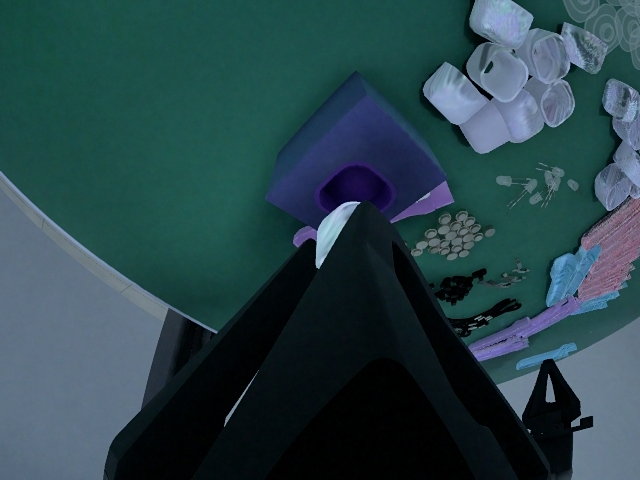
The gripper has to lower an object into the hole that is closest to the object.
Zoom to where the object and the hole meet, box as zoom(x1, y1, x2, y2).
zoom(280, 150, 440, 310)
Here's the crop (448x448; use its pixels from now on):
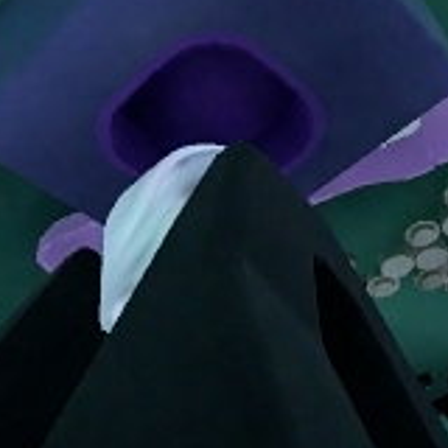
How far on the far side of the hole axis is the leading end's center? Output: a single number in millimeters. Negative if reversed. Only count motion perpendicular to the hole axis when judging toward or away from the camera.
0
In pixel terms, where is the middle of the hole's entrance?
(211, 130)
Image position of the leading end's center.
(201, 204)
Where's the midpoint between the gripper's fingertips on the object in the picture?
(191, 235)
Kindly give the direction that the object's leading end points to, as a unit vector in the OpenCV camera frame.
[0.01, -0.73, 0.68]
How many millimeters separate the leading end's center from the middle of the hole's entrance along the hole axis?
13 mm
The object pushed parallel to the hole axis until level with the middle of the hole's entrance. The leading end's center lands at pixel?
(194, 133)
